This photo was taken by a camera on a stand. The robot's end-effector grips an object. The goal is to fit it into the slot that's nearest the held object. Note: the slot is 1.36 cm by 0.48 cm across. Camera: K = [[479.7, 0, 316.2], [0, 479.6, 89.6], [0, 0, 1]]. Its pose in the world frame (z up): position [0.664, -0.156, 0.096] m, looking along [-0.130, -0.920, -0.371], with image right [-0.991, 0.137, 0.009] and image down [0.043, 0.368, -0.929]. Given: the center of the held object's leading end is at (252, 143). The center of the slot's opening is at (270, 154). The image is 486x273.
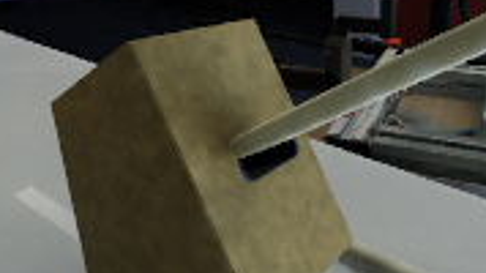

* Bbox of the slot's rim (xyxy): [241, 132, 296, 178]
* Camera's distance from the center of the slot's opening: 8.3 cm
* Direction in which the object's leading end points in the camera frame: [-0.65, 0.34, 0.68]
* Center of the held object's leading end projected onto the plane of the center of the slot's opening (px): (243, 147)
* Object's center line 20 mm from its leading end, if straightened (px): (347, 104)
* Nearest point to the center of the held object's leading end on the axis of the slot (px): (278, 150)
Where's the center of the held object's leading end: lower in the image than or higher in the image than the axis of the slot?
Higher
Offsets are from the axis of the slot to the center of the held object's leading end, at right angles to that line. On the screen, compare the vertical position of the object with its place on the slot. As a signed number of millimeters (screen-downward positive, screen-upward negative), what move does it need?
+3 mm
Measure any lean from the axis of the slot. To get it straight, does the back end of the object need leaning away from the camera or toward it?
Away from the camera
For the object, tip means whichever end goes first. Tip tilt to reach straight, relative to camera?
7° toward the camera.
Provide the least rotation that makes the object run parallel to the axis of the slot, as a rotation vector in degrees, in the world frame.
[1, -4, 5]
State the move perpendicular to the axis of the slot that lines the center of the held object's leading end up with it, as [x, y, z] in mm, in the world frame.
[-4.4, -2.5, -2.9]
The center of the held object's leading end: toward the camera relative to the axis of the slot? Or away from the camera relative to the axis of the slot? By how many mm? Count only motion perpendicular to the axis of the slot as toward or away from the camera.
Toward, 5 mm
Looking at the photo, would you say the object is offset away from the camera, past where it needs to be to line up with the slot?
No
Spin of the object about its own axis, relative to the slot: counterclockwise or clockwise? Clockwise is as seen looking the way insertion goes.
Clockwise
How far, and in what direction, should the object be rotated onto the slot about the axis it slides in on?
5 degrees counterclockwise
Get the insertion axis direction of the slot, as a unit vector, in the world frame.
[0.66, -0.53, -0.54]
